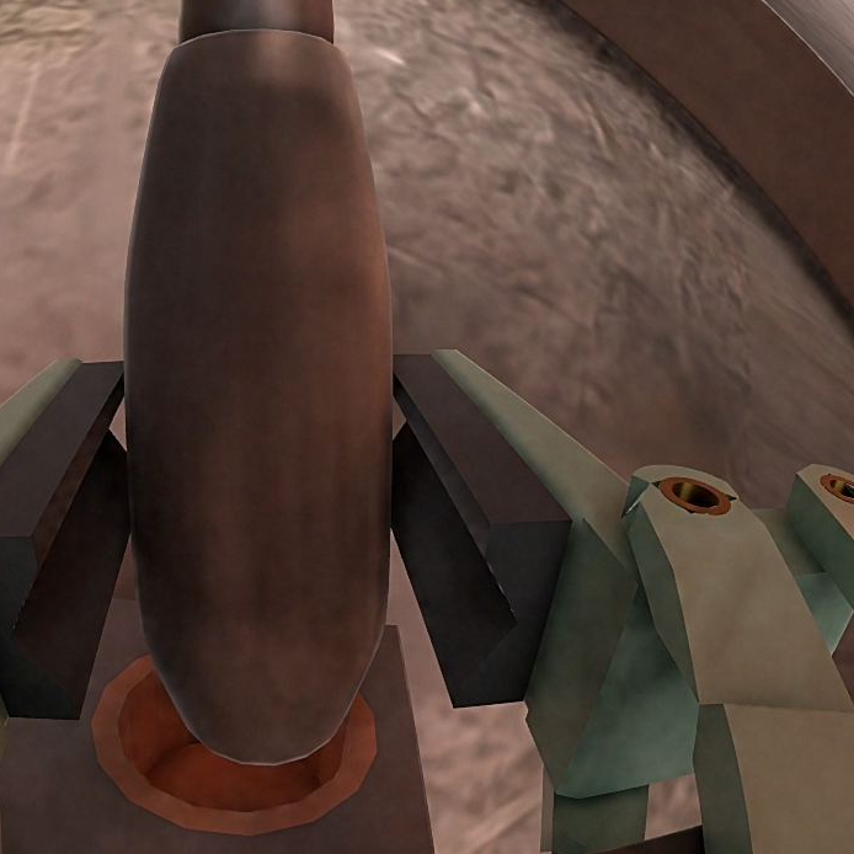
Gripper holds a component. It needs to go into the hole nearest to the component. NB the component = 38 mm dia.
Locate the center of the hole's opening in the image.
[235, 721]

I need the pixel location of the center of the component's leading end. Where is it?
[264, 713]

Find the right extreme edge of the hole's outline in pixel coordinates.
[352, 727]

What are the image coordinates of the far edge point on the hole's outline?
[241, 650]

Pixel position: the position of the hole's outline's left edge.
[119, 710]

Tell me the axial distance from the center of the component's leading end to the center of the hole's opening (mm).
2.7 mm

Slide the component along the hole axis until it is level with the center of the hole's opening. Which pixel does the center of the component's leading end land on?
[263, 724]

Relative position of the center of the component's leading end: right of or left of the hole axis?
Right

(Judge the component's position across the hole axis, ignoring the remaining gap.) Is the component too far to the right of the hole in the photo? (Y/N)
Y

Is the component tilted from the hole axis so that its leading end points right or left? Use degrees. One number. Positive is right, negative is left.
4

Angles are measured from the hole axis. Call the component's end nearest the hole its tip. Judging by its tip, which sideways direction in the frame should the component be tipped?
Left

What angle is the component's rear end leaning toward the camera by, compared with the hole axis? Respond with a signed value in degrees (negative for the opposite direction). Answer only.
1
